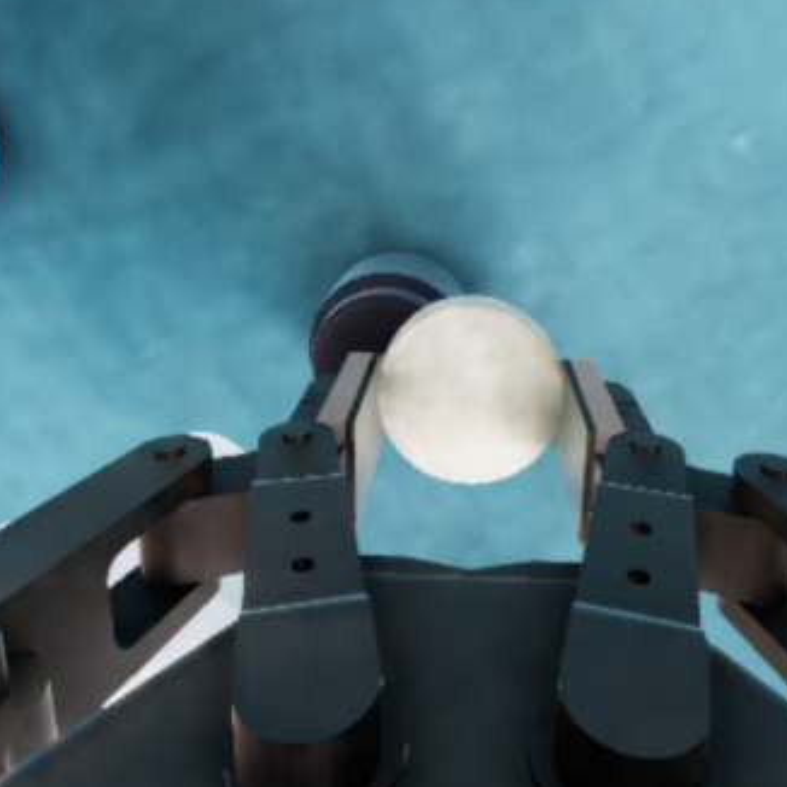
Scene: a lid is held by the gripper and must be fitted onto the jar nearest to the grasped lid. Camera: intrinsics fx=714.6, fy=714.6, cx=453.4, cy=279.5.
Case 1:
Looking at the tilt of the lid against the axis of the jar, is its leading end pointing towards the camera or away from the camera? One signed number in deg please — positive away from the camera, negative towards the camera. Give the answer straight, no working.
+5
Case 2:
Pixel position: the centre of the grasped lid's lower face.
(470, 381)
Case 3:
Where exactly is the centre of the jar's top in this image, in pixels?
(383, 367)
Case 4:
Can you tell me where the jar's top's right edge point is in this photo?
(455, 380)
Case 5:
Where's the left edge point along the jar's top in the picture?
(310, 354)
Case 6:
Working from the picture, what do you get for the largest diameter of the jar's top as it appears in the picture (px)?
147
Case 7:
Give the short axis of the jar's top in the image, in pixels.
135
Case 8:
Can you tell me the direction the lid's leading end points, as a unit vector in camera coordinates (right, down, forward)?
[0.03, -0.19, 0.98]
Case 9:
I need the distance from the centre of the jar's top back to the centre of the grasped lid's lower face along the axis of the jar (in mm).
5.4
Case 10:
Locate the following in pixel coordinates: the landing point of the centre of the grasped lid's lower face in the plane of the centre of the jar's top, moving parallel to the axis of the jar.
(470, 371)
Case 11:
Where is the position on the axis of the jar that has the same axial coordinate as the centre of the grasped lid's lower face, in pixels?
(380, 376)
